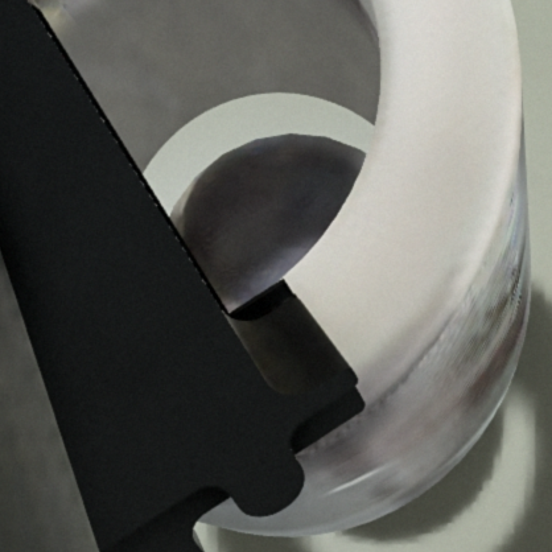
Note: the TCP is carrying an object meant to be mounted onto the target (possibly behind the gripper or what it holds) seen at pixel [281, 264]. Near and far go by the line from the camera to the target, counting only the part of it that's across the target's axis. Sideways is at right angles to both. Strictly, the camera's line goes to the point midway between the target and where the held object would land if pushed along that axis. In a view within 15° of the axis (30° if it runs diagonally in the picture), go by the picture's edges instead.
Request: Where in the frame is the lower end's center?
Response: (273, 253)
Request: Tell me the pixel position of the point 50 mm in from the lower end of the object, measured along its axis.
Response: (224, 180)
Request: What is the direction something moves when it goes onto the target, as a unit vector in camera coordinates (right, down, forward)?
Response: [0.24, 0.40, 0.88]
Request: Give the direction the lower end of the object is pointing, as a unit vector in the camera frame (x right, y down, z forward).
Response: [0.25, 0.38, 0.89]
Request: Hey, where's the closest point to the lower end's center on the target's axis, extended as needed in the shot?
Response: (270, 245)
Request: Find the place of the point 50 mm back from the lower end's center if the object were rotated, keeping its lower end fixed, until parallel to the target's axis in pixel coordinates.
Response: (226, 175)
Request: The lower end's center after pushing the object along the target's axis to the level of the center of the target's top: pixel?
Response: (284, 272)
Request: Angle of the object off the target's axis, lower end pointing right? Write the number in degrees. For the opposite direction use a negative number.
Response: 0.9
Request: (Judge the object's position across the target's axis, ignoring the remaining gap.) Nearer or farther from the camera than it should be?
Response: nearer
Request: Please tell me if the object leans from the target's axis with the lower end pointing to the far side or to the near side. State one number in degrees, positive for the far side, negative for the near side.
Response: 0.7
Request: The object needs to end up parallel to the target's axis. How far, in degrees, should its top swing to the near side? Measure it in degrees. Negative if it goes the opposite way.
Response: -0.7
